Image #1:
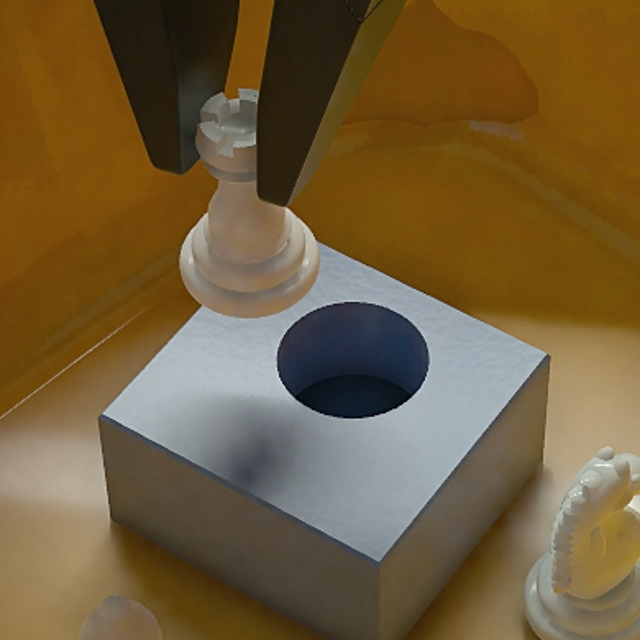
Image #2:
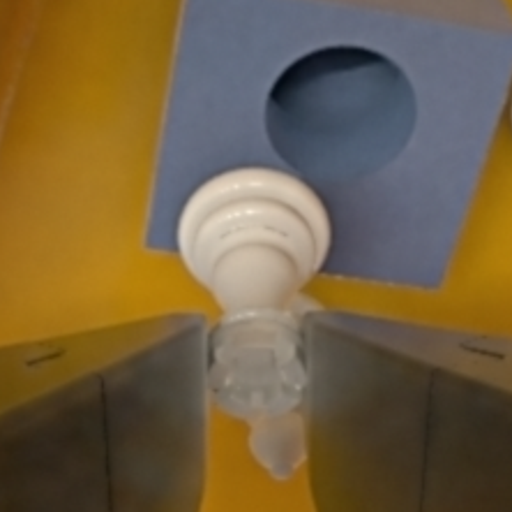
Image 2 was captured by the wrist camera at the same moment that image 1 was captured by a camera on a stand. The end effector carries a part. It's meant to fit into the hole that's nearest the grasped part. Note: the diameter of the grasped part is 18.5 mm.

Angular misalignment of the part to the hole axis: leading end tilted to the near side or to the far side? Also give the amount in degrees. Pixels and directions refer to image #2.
0°
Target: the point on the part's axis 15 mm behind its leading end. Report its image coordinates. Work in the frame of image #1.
[245, 191]
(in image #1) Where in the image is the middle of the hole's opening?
[352, 359]
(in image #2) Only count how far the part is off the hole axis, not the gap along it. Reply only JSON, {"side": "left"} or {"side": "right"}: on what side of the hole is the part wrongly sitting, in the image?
{"side": "left"}
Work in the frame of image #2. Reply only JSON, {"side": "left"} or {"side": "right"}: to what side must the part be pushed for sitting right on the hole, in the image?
{"side": "right"}
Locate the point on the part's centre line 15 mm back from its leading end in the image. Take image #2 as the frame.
[255, 304]
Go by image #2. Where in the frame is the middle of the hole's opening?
[341, 115]
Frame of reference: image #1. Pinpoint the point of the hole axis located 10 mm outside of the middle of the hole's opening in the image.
[352, 311]
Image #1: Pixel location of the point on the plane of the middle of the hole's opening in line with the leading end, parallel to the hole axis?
[255, 361]
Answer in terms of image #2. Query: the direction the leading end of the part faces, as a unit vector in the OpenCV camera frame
[0.05, -0.49, 0.87]
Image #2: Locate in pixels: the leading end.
[253, 228]
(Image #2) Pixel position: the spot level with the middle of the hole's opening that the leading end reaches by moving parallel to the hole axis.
[251, 151]
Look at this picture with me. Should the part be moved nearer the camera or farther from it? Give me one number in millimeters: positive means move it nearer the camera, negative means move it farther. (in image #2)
+4 mm
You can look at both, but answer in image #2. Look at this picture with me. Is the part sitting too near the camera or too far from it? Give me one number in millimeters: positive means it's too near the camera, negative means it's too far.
-4 mm
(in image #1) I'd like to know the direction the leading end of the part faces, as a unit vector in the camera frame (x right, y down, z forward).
[0.02, 0.66, 0.75]
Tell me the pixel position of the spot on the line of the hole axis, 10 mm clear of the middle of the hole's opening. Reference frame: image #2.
[347, 152]
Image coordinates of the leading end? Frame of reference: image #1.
[250, 269]
